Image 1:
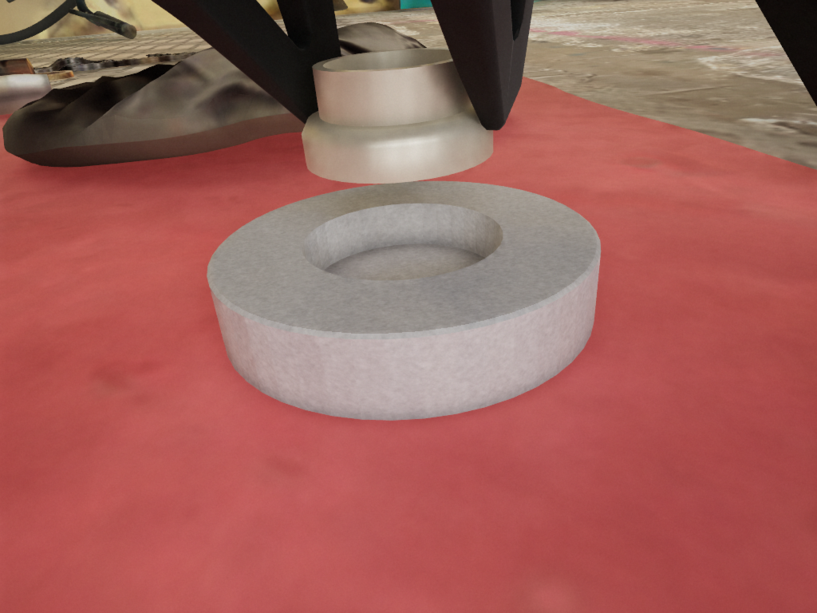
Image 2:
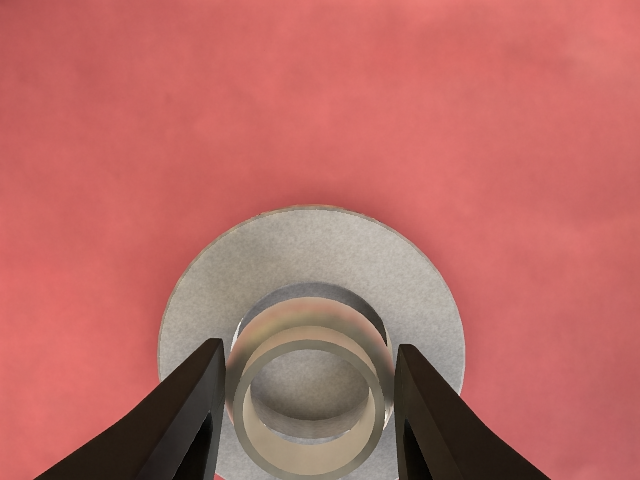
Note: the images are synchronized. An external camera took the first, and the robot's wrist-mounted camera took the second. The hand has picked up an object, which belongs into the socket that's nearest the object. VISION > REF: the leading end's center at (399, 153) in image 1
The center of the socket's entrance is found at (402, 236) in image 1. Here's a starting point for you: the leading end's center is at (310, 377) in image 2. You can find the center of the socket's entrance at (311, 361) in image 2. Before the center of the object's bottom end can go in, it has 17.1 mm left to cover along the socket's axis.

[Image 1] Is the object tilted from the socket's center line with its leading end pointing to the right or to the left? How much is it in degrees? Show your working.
Leading end at (399, 153)
10 mm back along its center line: (395, 102)
If it were straight, that would be at (395, 102)
The difference has a component of 0.5 px to the left
At about 5.11 px/mm, that's 0.5 / 5.11 = 0.1 mm
Its tail end leans asin(0.1 / 10) = 1° that way, so its leading end points to the right
So: 1° right

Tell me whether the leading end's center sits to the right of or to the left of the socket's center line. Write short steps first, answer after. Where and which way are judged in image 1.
Leading end at (399, 153), socket at (402, 236)
Gap along the axis ≈ 17.1 mm
Pushed straight in, it lands at (405, 232)
Its miss has a component of 3.6 px to the right
Scale that way ≈ 4.61 px/mm
Offset = 3.6 / 4.61 = 0.8 mm
So: right

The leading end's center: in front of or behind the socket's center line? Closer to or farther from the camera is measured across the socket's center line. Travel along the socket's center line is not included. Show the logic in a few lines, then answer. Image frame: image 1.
Image 1: leading end at (399, 153), socket at (402, 236)
Image 2: leading end at (310, 377), socket at (311, 361)
Let g be the gap along the axis, d the offset away from image 1's camera, and s the offset to the right in image 1
s ≈ 0.8 mm
In image 1 it looks 16.7 mm out along the axis: 0.93 g + 0.37 d = 16.7
In image 2 it looks 3.6 mm out along the axis: 0.33 g - 0.84 d - 0.43 s = 3.6
Solving: g = 17.1 mm, d = 2.0 mm
So: behind
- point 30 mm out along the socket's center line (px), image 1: (390, 89)
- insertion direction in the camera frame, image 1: [0.07, 0.88, 0.48]
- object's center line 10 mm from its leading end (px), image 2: (309, 395)
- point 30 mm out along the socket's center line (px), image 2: (310, 410)
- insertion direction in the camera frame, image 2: [-0.01, -0.11, 0.99]
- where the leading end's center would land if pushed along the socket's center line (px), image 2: (310, 353)

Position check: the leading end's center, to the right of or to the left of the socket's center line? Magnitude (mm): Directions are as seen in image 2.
0.3 mm left
